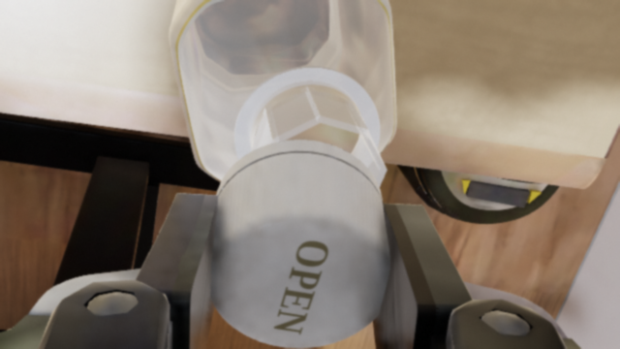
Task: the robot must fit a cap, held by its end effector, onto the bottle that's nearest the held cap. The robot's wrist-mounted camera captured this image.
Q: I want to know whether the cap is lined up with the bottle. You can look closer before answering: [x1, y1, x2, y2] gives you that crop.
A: [140, 10, 430, 300]
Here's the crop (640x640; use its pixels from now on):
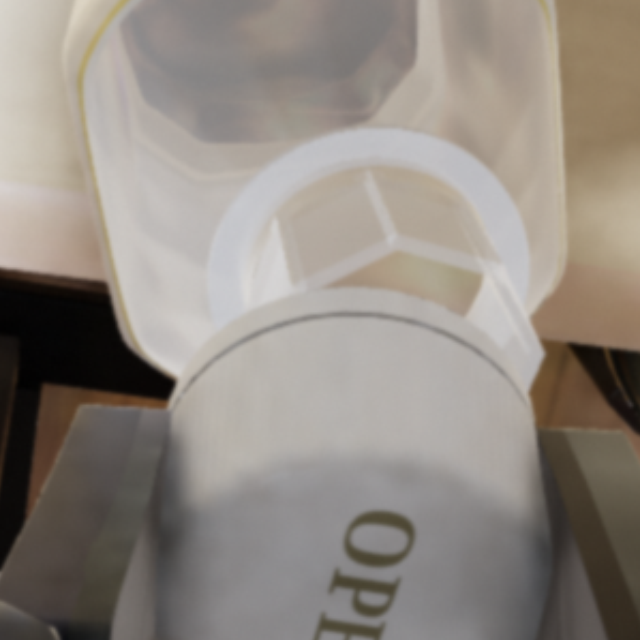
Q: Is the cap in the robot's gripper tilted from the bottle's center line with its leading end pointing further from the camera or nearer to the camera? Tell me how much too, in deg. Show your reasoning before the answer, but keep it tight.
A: If it were straight, the cap would be seen about 31° from end-on
It's seen about 36° from end-on
Its rear end leans 36 - 31 = 5° further from the camera, so its leading end points nearer to the camera
So: Nearer, 5°
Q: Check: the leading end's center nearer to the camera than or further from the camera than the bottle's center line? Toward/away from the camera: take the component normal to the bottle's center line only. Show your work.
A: Leading end at (349, 443), bottle at (401, 370)
Gap along the axis ≈ 7.7 mm
Pushed straight on, it lands at (338, 400)
Its miss has a component of 11.3 px further from the camera
Scale that way ≈ 9.85 px/mm
Offset = 11.3 / 9.85 = 1.1 mm
So: Further
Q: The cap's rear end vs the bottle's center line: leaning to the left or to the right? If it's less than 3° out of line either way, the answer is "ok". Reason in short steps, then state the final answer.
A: Leading end at (349, 443)
20 mm back along its center line: (351, 608)
If it were straight, that would be at (385, 583)
The difference has a component of 40.0 px to the left
At about 13.94 px/mm, that's 40.0 / 13.94 = 2.9 mm
Its rear end leans asin(2.9 / 20) = 8° that way, so its leading end points to the right
So: Left
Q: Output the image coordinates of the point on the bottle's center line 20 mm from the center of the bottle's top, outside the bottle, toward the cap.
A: (443, 488)
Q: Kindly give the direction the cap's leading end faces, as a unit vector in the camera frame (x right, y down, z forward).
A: [-0.02, -0.55, 0.84]
